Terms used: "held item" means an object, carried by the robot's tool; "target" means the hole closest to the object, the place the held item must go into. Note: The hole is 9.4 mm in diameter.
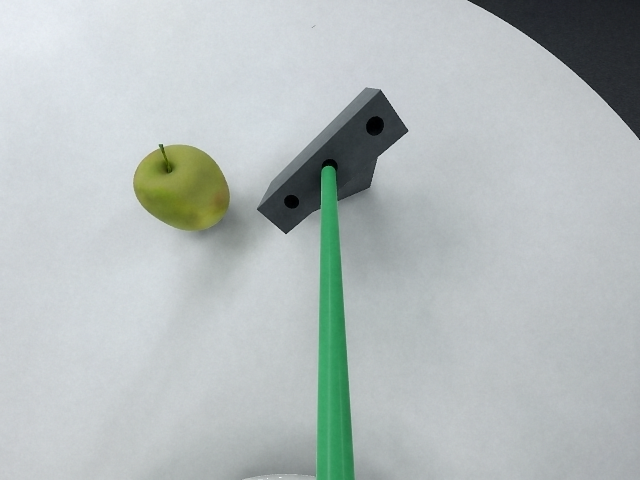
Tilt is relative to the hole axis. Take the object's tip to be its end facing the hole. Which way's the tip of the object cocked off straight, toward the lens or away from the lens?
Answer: Toward

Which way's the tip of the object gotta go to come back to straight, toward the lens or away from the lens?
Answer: Away
